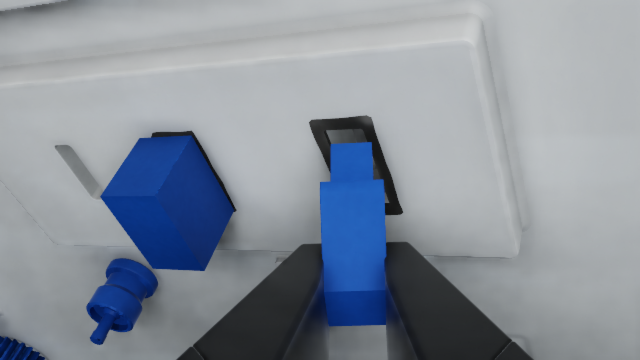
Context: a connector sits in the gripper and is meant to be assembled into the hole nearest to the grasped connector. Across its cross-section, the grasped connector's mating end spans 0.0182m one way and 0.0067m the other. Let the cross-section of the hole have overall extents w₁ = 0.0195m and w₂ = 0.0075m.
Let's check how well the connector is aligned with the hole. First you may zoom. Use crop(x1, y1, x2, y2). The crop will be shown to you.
crop(170, 20, 470, 320)
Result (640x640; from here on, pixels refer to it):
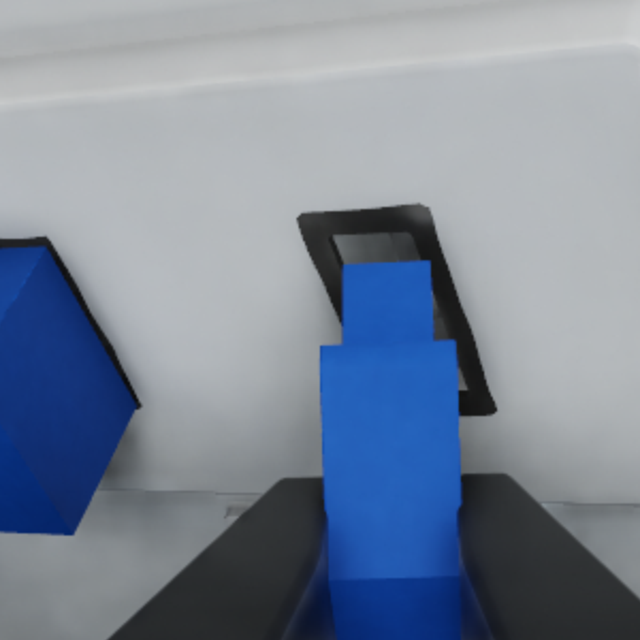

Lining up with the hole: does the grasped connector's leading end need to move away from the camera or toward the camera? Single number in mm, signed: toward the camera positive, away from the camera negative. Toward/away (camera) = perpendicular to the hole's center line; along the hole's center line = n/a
-2.7

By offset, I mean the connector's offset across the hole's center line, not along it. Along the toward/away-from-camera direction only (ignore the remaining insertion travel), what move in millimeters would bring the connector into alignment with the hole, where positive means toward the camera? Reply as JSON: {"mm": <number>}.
{"mm": -2.7}

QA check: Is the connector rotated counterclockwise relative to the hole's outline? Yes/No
No

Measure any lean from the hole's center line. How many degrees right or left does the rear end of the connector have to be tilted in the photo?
15.6° left.

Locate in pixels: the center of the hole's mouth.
(401, 319)

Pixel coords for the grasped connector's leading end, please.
(391, 342)

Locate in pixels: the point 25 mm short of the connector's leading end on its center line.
(397, 607)

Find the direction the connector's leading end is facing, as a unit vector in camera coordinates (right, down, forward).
[0.01, -0.74, 0.67]

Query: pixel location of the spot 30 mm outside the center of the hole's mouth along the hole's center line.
(295, 611)

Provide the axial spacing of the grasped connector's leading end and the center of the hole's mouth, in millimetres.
5.2 mm

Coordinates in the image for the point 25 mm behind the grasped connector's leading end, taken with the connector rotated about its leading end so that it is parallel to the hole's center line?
(299, 594)

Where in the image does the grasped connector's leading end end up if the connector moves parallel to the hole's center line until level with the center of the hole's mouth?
(407, 298)
